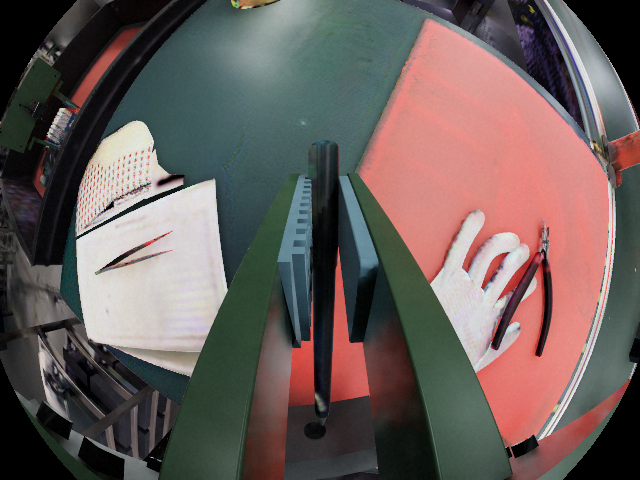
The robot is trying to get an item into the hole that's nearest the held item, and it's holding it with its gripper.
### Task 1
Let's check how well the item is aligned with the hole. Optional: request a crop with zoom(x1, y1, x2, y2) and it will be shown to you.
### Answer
zoom(270, 380, 370, 480)
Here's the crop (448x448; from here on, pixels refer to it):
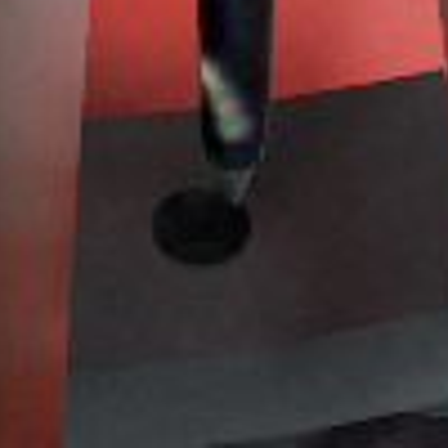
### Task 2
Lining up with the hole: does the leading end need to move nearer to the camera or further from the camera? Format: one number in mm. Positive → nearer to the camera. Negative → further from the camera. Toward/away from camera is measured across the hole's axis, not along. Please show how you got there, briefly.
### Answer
Leading end at [233, 200], hole at [200, 226]
Gap along the axis ≈ 2.7 mm
Pushed straight in, it lands at [233, 210]
Its miss has a component of 15.8 px further from the camera
Scale that way ≈ 6.04 px/mm
Offset = 15.8 / 6.04 = 2.6 mm
Answer: 2.6
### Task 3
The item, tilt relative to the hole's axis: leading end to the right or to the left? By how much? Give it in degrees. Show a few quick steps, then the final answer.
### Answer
Leading end at [233, 200]
30 mm back along its center line: [235, 74]
If it were straight, that would be at [235, 71]
The difference has a component of 0.3 px to the left
At about 9.1 px/mm, that's 0.3 / 9.1 = 0.0 mm
Its rear end leans asin(0.0 / 30) = 0° that way
Answer: 0 deg
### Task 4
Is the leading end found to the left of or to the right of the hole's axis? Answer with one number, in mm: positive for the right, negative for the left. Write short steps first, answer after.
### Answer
Leading end at [233, 200], hole at [200, 226]
Gap along the axis ≈ 2.7 mm
Pushed straight in, it lands at [233, 210]
Its miss has a component of 32.6 px to the right
Scale that way ≈ 7.77 px/mm
Offset = 32.6 / 7.77 = 4.2 mm
Answer: 4.2
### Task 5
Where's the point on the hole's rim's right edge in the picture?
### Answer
[251, 226]
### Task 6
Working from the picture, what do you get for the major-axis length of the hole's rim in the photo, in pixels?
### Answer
101
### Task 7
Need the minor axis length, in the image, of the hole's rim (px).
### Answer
78
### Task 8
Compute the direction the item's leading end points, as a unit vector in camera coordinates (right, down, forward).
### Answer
[0.00, 0.97, 0.26]
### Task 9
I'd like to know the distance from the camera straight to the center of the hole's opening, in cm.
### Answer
15.1 cm
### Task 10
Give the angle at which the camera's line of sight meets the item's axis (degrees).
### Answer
30
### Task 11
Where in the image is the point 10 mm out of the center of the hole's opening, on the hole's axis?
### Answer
[199, 190]
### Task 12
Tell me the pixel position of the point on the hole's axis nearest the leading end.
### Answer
[200, 216]
